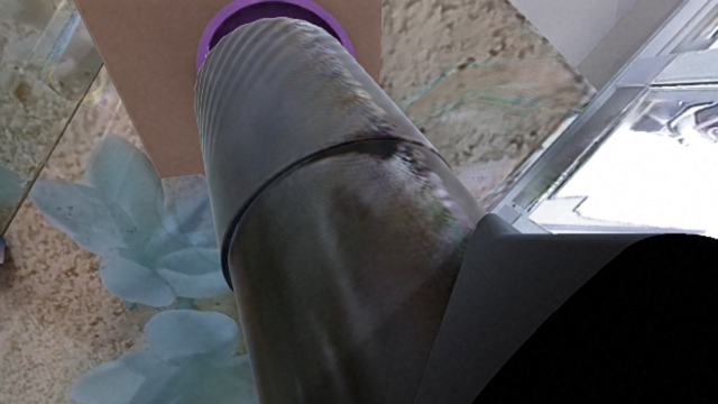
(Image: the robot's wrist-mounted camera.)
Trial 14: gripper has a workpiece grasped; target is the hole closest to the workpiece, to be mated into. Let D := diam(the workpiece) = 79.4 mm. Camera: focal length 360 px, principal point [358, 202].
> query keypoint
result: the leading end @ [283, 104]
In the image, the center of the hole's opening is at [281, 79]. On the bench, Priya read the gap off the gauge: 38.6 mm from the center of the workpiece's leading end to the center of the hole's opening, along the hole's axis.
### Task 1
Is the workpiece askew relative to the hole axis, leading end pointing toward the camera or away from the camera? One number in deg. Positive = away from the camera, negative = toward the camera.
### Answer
-0.6
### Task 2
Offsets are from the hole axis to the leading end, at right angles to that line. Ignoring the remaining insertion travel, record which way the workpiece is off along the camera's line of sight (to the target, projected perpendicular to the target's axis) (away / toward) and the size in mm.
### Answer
Toward, 3.9 mm
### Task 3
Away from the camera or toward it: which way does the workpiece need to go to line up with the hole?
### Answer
away
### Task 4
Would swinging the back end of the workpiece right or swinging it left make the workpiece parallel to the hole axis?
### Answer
Left
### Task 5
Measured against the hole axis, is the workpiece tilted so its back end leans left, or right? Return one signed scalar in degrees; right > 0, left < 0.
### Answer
10.3
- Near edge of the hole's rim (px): [273, 0]
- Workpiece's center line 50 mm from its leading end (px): [311, 162]
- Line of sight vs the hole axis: 23.3°
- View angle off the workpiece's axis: 29.3°
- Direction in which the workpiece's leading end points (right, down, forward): [-0.37, -0.64, 0.67]
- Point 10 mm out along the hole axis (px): [281, 86]
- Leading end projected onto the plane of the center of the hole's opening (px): [279, 72]
